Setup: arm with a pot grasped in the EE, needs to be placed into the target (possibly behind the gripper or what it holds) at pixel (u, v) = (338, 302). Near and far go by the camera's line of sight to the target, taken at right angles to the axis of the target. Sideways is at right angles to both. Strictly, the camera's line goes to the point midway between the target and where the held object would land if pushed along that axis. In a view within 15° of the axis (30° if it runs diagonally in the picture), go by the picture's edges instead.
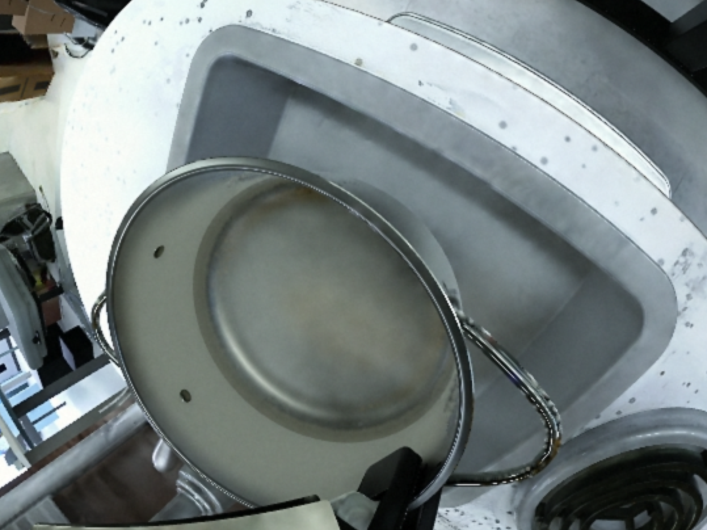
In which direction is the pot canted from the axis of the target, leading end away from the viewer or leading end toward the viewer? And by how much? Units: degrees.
8° away
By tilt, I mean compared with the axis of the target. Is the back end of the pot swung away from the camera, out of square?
No
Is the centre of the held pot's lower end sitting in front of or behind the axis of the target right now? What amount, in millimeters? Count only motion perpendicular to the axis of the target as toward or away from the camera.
1 mm behind
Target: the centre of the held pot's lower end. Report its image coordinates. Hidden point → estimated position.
(322, 311)
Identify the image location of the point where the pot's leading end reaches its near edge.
(410, 229)
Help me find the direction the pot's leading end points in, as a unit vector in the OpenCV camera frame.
[0.41, -0.26, 0.87]
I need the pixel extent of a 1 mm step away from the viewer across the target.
1.7
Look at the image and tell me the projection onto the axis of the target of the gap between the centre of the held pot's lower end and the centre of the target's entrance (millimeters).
12
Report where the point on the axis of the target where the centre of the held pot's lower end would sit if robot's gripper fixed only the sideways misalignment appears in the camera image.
(325, 314)
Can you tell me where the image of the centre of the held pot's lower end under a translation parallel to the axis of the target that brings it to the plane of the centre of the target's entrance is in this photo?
(335, 300)
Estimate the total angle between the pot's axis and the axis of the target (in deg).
8
